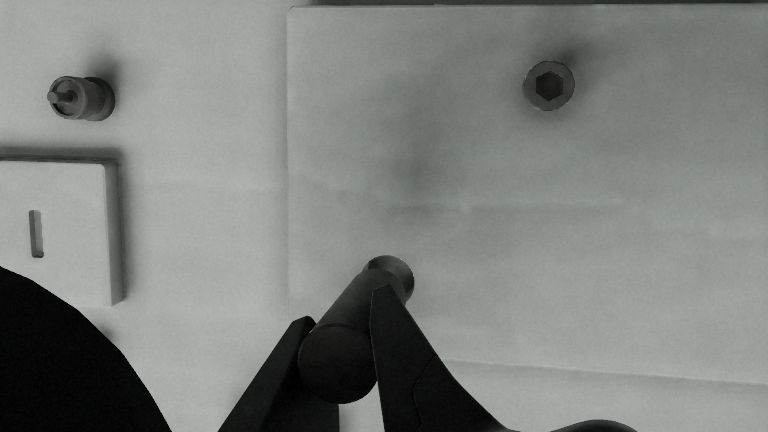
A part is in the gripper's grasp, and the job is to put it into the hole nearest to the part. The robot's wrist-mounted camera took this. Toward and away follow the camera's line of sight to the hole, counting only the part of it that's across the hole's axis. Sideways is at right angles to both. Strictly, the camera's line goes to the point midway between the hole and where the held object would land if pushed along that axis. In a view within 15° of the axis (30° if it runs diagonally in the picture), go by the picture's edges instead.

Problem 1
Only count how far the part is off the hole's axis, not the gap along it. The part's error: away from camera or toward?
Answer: Toward the camera.
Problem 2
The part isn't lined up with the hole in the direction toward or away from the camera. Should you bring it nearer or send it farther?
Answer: Farther
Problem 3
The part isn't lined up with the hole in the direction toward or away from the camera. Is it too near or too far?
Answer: Too near
